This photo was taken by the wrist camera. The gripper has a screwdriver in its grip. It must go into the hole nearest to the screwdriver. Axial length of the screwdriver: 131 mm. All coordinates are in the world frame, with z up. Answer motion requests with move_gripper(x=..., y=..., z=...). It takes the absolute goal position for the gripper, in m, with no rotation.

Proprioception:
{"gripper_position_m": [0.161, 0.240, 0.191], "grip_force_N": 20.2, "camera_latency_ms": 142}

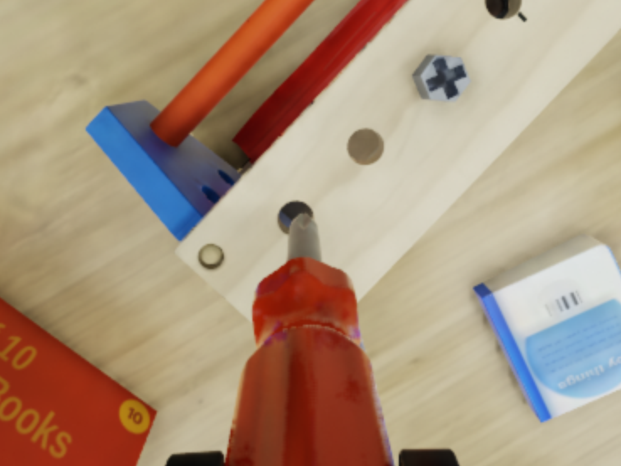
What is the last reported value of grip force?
20.2 N
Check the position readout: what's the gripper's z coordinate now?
0.191
